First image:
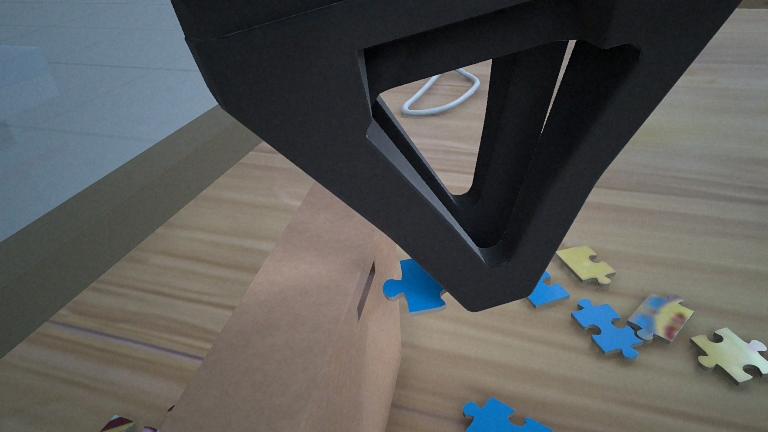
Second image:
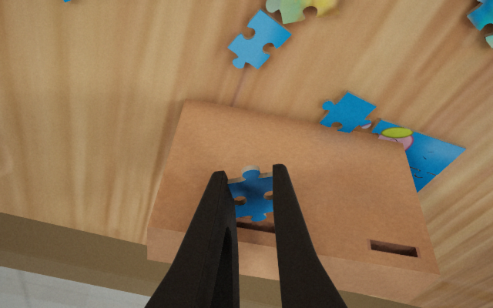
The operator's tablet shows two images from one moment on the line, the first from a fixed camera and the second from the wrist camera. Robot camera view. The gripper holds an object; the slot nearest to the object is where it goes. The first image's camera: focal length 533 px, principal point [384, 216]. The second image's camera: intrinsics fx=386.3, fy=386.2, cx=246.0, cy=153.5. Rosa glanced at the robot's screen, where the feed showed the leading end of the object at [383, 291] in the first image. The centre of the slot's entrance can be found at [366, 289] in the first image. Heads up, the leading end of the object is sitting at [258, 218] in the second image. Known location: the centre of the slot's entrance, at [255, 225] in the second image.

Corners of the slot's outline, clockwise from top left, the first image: [374, 259], [375, 272], [358, 321], [357, 308]
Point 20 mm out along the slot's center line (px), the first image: [454, 296]
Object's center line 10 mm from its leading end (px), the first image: [426, 283]
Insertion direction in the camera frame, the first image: [-0.98, -0.06, 0.19]
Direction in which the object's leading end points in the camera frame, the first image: [-0.98, 0.18, 0.02]
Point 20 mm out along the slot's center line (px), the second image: [268, 190]
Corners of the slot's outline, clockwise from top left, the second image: [231, 216], [279, 224], [279, 234], [230, 225]
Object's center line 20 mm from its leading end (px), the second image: [253, 187]
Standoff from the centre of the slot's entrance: 4 mm
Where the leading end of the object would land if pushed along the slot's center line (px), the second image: [256, 225]
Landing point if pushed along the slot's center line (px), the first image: [366, 290]

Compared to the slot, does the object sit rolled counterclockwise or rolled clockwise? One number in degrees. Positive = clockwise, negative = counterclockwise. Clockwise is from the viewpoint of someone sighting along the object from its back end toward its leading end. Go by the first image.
-12.5

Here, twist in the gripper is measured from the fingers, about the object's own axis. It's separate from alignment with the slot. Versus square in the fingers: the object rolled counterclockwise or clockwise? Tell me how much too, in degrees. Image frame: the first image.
7.4° counterclockwise

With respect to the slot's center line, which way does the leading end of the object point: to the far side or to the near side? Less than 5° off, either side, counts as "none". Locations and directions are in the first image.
Near side

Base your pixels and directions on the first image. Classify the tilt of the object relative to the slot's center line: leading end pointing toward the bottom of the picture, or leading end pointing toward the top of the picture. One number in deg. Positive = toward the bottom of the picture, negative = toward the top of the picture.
15.5

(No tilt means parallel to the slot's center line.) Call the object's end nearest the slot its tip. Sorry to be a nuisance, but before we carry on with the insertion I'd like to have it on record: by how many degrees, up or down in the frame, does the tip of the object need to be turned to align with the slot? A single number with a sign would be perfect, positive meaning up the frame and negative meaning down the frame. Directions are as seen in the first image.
+15.5°
